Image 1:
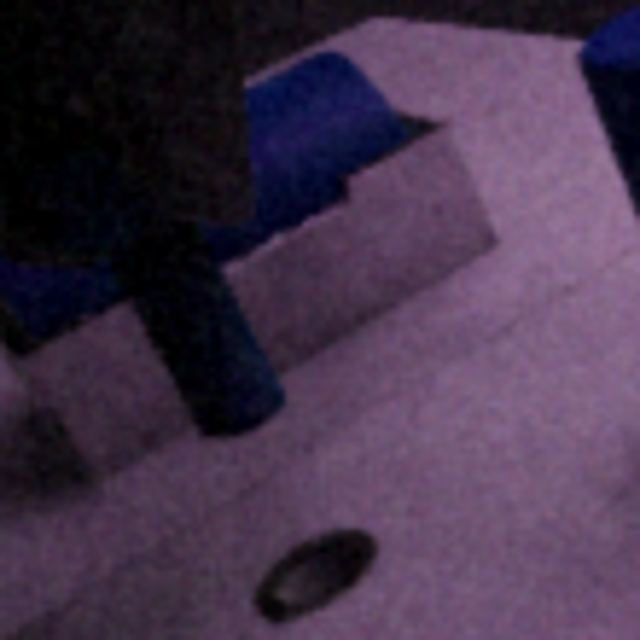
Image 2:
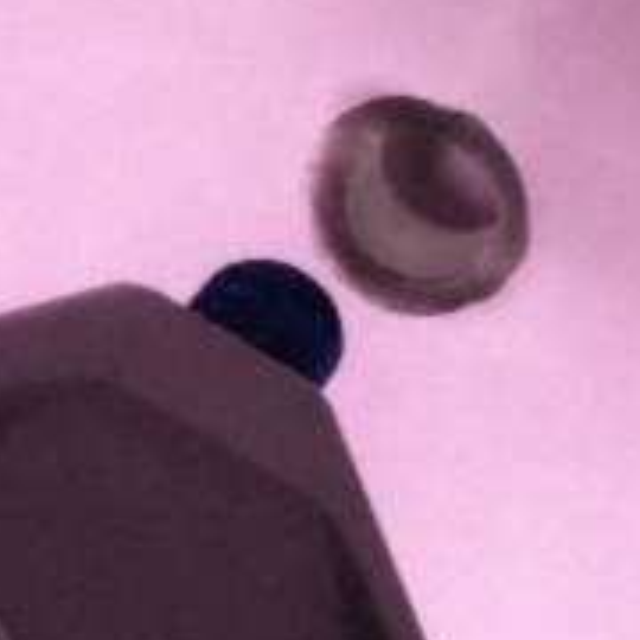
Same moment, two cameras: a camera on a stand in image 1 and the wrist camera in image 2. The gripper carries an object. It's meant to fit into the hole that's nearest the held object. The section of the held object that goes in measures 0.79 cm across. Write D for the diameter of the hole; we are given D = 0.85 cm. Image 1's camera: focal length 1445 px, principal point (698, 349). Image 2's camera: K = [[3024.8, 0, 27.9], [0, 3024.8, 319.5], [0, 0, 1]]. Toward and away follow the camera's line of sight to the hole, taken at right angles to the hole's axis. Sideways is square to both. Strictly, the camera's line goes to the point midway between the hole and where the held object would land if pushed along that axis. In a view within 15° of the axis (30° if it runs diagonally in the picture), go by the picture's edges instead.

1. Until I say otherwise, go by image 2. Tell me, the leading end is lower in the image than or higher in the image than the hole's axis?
Lower
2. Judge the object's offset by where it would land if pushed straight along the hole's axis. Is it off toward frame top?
No
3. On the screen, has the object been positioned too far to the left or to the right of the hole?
It has been positioned too far to the left.
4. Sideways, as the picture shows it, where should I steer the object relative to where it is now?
Further right
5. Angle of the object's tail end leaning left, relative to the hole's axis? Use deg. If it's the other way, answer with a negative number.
+1
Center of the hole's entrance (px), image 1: (315, 572)
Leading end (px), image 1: (245, 415)
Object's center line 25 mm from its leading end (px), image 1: (108, 160)
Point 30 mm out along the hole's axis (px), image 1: (163, 307)
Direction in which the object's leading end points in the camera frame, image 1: [0.29, 0.84, 0.46]
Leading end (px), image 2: (268, 329)
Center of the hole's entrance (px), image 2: (419, 209)
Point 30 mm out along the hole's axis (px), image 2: (275, 405)
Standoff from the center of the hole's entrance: 0.0189 m
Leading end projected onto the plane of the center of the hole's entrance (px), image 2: (359, 214)
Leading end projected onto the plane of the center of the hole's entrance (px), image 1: (337, 578)
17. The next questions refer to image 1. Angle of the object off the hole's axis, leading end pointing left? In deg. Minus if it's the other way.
+1
